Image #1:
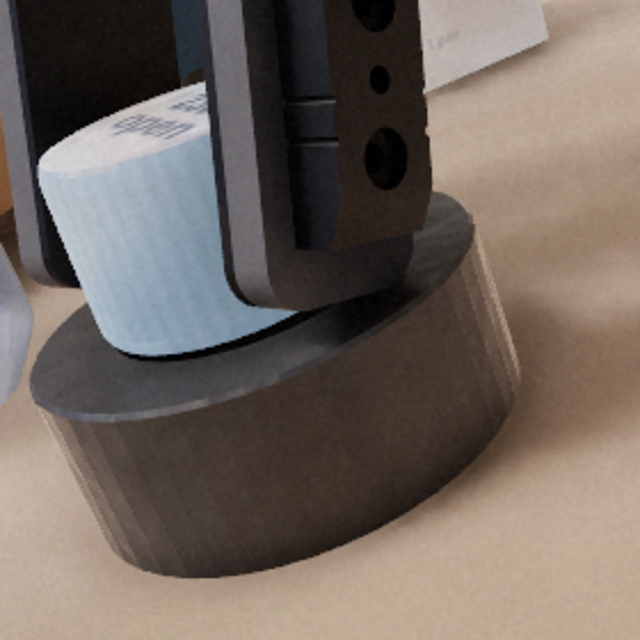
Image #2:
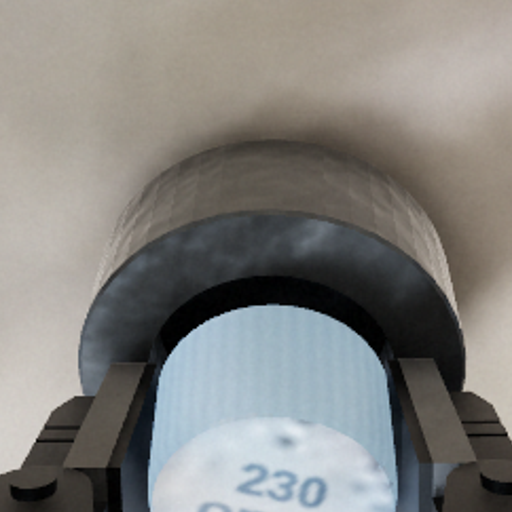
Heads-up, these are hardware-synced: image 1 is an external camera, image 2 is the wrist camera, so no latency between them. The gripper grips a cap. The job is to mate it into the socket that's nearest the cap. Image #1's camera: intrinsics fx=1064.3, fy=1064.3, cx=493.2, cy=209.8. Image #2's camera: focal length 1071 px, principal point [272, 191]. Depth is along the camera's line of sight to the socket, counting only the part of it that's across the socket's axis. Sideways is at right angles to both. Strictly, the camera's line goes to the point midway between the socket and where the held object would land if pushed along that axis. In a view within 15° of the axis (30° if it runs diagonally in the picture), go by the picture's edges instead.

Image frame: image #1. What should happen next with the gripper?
Move the cap 2 mm to the right and 1 mm further from the camera. Then guide it straight in.
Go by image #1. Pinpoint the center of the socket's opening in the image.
[255, 282]
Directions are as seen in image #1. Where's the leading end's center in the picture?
[240, 282]
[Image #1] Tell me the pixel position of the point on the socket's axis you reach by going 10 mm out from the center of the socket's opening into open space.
[226, 210]
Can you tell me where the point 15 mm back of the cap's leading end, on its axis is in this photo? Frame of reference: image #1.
[195, 172]
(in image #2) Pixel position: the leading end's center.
[273, 395]
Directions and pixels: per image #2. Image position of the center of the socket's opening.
[271, 377]
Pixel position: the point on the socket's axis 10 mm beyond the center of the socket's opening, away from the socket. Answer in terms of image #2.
[270, 424]
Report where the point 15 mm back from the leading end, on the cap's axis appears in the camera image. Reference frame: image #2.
[272, 468]
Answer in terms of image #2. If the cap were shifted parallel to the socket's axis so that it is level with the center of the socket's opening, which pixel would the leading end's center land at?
[273, 389]
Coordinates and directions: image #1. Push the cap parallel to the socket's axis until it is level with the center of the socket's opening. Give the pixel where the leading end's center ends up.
[243, 291]
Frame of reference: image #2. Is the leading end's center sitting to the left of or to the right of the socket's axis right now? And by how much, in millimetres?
0 mm
